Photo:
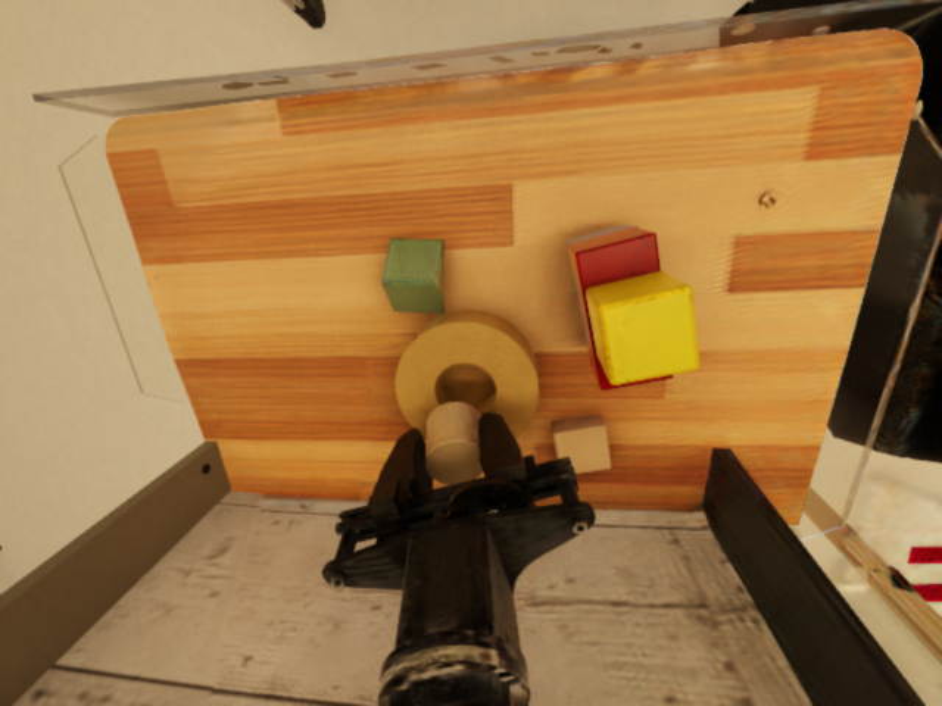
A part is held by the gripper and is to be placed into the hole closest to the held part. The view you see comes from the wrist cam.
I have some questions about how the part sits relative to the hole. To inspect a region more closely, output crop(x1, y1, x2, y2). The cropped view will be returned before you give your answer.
crop(380, 310, 540, 470)
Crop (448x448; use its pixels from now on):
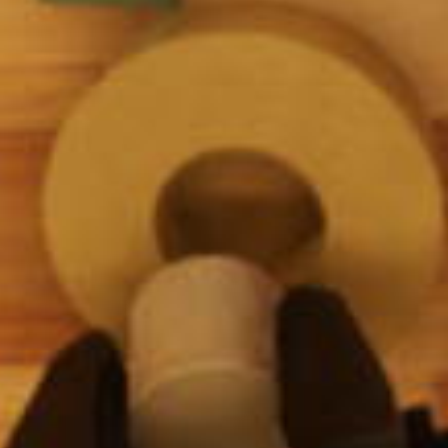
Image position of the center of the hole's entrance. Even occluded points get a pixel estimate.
[239, 228]
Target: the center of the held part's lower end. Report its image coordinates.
[209, 314]
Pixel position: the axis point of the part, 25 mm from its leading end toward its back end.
[213, 412]
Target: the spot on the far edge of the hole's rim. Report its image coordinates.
[216, 300]
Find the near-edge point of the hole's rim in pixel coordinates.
[262, 151]
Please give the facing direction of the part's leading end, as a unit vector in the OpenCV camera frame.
[-0.06, -0.52, 0.85]
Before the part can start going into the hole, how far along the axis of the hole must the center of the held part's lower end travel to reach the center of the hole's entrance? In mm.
8.4 mm
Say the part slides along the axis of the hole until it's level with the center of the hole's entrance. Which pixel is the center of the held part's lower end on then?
[216, 292]
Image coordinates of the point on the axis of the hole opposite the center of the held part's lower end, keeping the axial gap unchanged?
[233, 248]
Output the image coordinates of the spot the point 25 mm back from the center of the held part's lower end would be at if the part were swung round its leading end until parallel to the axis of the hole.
[186, 389]
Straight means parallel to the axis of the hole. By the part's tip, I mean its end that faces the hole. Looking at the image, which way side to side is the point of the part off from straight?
Left
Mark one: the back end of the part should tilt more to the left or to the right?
left
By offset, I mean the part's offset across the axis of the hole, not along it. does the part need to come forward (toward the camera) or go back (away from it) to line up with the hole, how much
forward, 14.9 mm
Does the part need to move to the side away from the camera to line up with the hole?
No
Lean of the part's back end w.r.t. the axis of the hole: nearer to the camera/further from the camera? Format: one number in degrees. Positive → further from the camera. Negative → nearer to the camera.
+8
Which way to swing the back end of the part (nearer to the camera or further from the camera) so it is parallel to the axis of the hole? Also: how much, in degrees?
nearer, 8 deg
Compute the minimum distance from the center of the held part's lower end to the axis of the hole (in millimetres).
15.0 mm
